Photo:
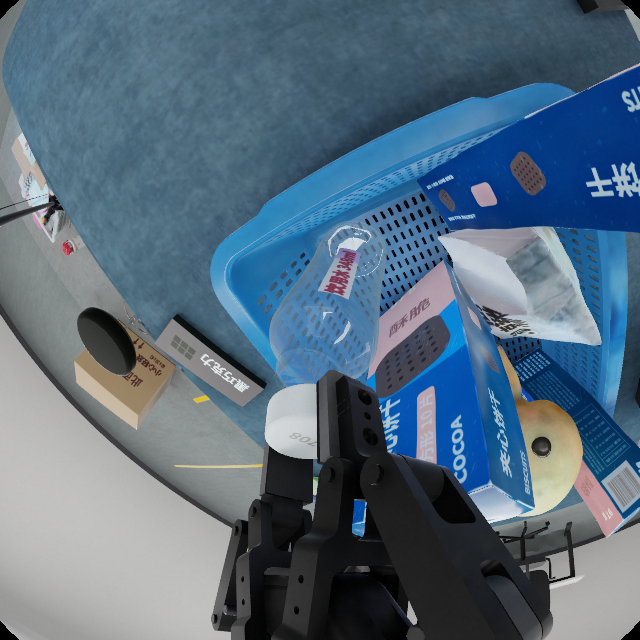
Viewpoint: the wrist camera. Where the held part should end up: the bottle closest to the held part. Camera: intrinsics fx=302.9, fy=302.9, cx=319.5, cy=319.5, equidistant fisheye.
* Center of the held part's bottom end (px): (309, 408)
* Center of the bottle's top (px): (305, 387)
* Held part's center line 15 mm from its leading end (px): (309, 438)
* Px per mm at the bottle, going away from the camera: 1.4
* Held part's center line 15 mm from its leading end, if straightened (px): (300, 436)
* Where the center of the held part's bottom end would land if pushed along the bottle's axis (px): (315, 391)
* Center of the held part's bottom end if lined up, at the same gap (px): (298, 404)
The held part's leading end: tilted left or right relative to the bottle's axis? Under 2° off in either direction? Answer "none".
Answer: Left
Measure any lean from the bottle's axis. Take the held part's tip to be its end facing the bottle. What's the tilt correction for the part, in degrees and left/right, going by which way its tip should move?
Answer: 15° right
